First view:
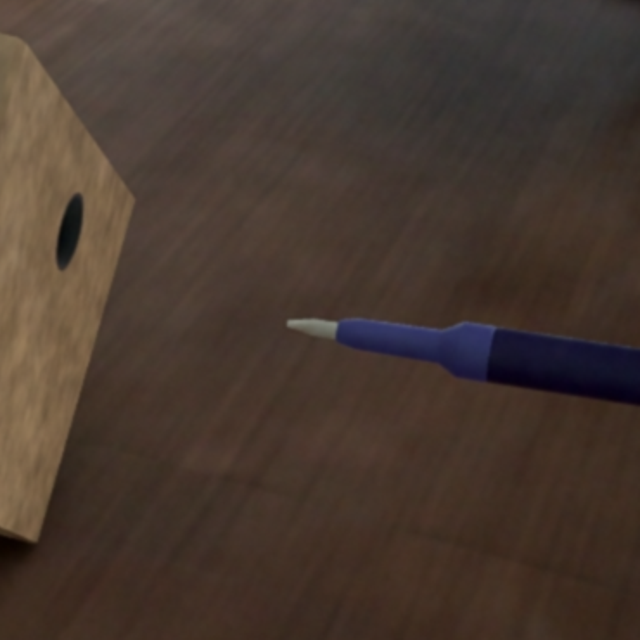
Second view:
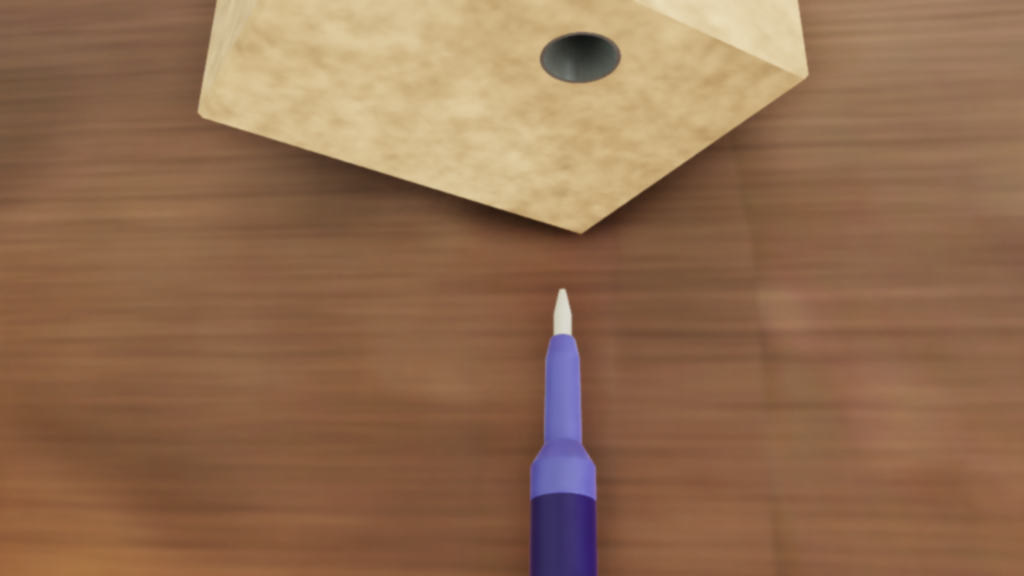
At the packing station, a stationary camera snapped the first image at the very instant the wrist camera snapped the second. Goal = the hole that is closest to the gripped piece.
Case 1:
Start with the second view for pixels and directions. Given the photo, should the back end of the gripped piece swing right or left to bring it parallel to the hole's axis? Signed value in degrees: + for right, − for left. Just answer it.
0
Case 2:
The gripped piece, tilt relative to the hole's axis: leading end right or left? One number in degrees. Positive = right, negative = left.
0
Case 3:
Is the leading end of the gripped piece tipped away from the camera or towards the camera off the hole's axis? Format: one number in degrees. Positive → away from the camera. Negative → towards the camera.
6
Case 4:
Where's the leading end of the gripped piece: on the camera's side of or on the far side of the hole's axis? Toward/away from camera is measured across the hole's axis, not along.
far side
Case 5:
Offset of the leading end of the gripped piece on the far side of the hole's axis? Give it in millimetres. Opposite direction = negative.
3
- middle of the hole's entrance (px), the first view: (69, 231)
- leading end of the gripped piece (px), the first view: (287, 323)
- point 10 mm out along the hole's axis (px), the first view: (164, 254)
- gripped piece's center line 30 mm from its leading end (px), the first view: (598, 371)
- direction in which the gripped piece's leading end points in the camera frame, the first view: [-0.95, -0.17, 0.26]
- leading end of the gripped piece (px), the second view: (562, 290)
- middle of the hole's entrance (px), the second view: (580, 58)
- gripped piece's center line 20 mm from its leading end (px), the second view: (563, 503)
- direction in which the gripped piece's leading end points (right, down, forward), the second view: [0.02, -0.86, 0.51]
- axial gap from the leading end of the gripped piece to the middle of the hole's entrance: 24 mm
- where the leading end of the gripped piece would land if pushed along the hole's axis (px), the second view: (559, 78)
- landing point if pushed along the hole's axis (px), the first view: (59, 267)
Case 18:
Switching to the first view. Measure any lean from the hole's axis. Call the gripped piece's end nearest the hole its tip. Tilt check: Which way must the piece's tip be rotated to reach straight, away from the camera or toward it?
The tip must be rotated 3° toward the camera.
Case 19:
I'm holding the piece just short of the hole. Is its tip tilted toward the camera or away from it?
Away from the camera.
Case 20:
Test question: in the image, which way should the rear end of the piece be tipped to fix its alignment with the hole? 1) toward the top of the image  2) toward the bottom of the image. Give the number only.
2
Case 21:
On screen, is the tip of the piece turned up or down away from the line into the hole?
down
